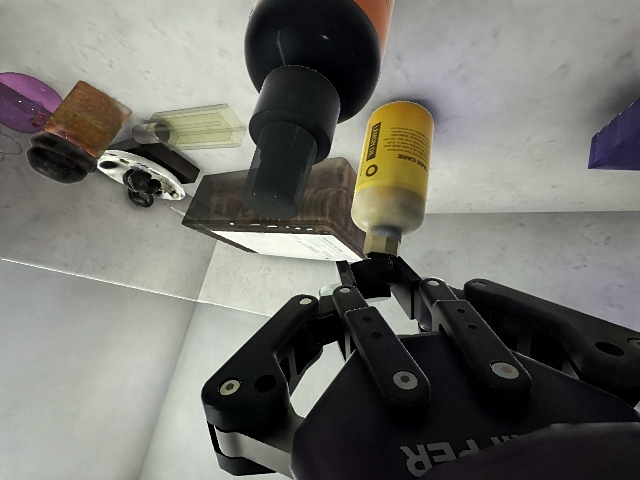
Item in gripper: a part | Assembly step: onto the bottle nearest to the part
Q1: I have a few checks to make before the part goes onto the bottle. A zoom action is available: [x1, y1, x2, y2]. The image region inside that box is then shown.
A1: [330, 230, 440, 340]
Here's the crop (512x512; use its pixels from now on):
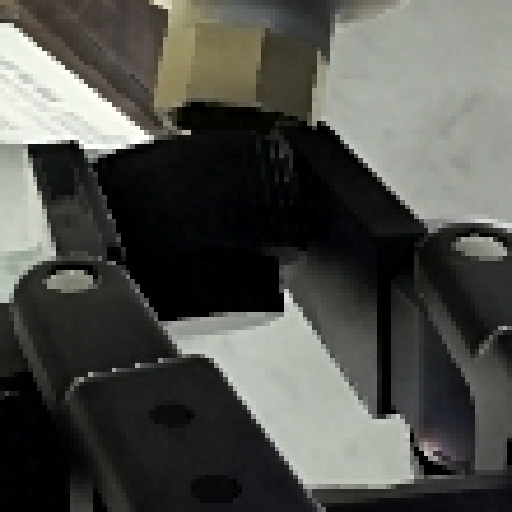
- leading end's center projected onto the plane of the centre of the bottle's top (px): (189, 104)
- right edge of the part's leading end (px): (288, 149)
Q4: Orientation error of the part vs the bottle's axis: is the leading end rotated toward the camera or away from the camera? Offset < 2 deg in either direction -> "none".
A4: none
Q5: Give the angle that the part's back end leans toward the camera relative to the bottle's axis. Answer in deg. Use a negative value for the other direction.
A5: 1
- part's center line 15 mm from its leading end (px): (200, 280)
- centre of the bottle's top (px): (234, 125)
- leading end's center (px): (180, 163)
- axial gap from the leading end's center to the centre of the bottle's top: 8.0 mm
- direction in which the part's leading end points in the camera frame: [-0.10, -0.93, 0.36]
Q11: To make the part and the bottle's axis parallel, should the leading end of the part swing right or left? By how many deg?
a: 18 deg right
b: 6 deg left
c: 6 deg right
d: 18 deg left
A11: a
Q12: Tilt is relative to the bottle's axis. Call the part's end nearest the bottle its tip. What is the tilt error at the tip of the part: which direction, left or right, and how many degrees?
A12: Left, 18°
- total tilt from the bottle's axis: 18 deg
